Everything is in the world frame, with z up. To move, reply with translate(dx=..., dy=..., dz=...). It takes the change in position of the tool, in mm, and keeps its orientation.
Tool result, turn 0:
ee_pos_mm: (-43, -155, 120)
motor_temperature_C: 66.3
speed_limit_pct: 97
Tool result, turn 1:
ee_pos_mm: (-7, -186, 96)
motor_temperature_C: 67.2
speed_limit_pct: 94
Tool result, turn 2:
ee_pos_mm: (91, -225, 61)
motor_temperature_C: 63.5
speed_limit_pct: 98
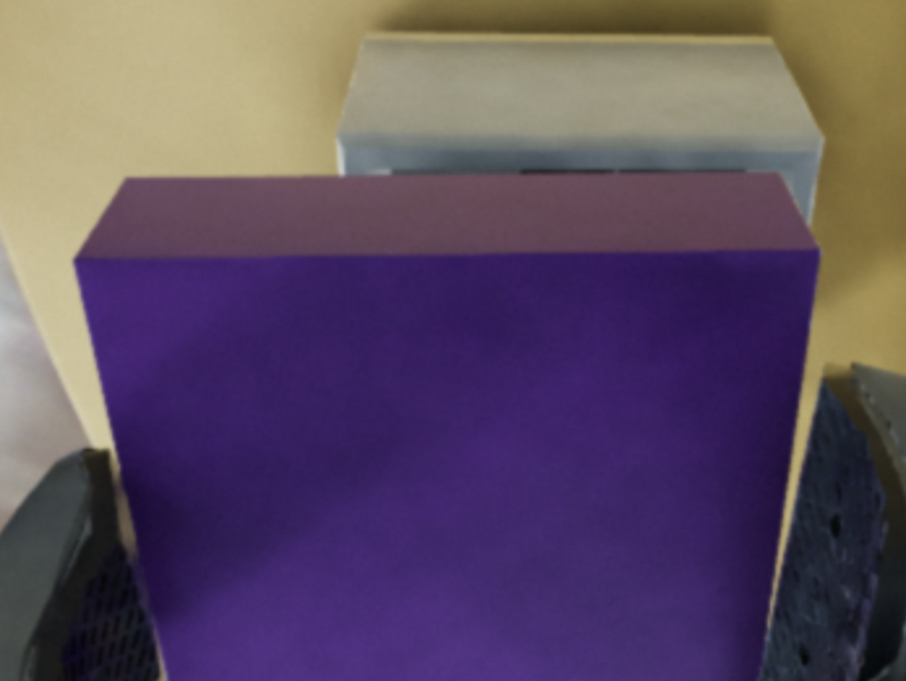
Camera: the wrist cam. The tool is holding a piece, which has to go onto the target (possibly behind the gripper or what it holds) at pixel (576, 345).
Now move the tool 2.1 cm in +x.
translate(dx=21, dy=0, dz=0)

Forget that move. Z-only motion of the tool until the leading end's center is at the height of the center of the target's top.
translate(dx=0, dy=0, dz=-20)

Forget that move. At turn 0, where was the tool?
(-43, -155, 120)
